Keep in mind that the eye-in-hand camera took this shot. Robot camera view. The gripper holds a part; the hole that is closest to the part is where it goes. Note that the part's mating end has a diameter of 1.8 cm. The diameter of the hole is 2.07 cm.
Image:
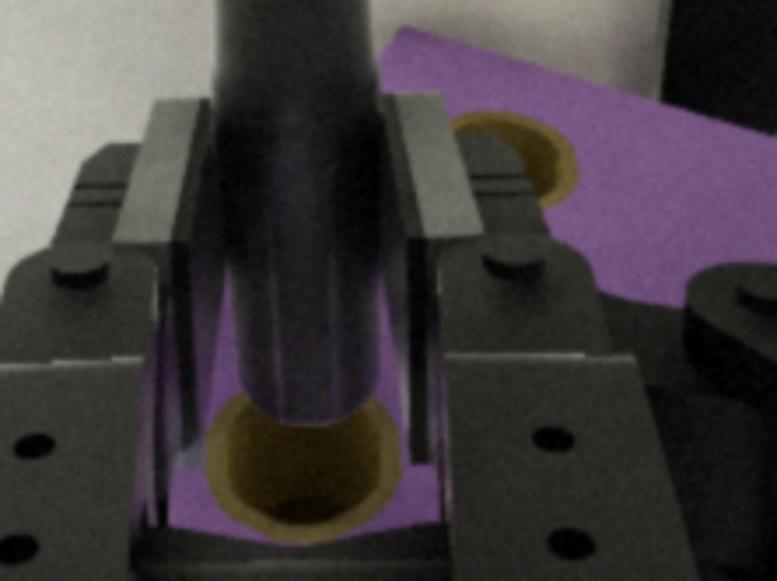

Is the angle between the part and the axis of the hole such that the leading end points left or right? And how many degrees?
0°

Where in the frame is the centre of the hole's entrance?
(302, 453)

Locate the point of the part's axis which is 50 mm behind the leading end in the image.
(293, 53)

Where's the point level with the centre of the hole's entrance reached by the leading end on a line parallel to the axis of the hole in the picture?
(312, 452)

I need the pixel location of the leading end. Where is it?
(309, 380)

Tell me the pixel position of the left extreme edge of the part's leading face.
(243, 382)

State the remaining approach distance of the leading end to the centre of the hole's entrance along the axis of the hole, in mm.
13.8 mm

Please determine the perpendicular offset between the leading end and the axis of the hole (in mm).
1.3 mm
